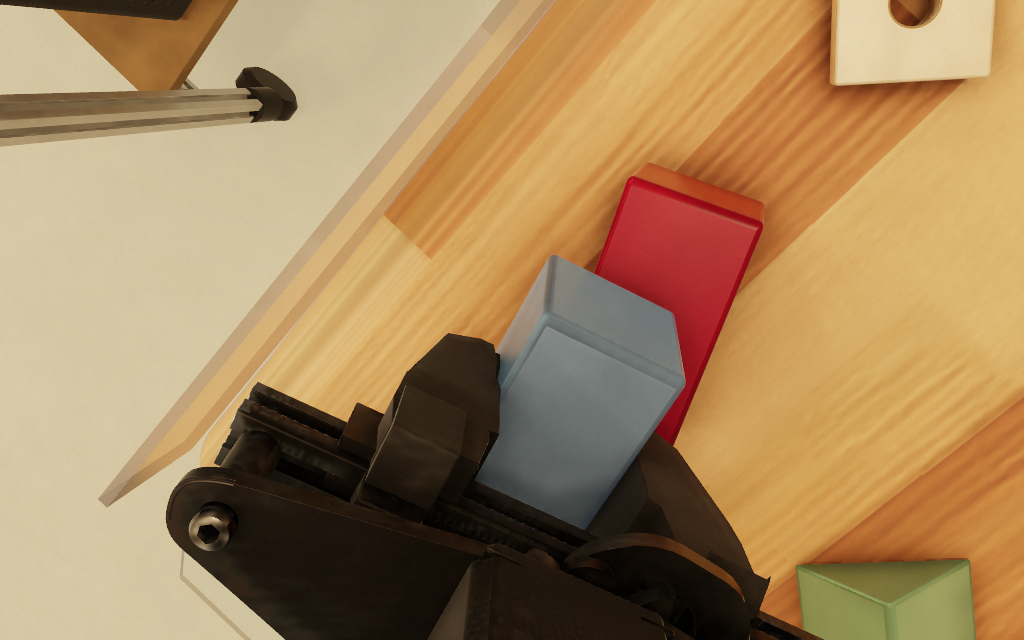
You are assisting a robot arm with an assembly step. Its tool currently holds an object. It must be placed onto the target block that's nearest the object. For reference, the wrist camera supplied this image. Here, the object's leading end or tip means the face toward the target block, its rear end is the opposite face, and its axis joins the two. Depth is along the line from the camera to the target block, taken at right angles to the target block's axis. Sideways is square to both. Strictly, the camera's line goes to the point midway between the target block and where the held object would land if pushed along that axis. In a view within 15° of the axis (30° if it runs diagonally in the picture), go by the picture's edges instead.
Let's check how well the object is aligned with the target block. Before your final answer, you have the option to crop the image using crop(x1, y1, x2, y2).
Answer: crop(260, 80, 820, 640)
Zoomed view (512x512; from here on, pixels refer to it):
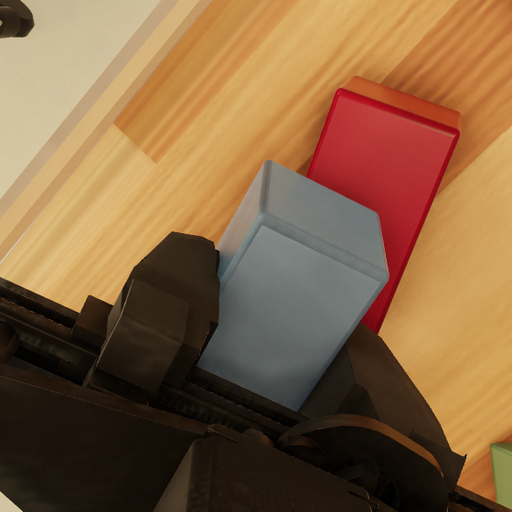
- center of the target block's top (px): (351, 231)
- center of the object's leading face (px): (259, 289)
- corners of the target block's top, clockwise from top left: (335, 86), (463, 131), (366, 366), (252, 319)
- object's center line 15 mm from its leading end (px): (255, 326)
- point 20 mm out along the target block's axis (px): (340, 256)
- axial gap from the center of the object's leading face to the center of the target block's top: 13 mm
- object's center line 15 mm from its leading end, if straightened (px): (243, 312)
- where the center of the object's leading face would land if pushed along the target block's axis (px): (271, 271)

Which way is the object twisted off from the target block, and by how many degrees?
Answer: Clockwise, 11°

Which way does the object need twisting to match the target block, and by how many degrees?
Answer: Counterclockwise, 11°

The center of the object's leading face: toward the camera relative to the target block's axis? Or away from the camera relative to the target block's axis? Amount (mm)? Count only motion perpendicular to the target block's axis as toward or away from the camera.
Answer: 19 mm away

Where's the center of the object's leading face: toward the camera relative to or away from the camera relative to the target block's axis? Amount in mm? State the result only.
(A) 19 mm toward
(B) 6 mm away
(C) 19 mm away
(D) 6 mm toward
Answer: C

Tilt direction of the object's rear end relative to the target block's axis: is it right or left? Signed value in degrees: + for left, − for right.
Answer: -14

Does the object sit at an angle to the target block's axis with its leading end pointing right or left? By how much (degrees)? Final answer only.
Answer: 14° left

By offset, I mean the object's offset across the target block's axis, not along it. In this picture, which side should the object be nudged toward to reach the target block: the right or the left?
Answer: It should be nudged toward the right.

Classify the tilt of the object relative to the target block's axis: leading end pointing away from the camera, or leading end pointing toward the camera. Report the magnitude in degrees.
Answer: 6° toward

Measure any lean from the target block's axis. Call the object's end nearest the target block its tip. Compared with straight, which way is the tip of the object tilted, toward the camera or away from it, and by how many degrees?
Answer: Toward the camera, 6°
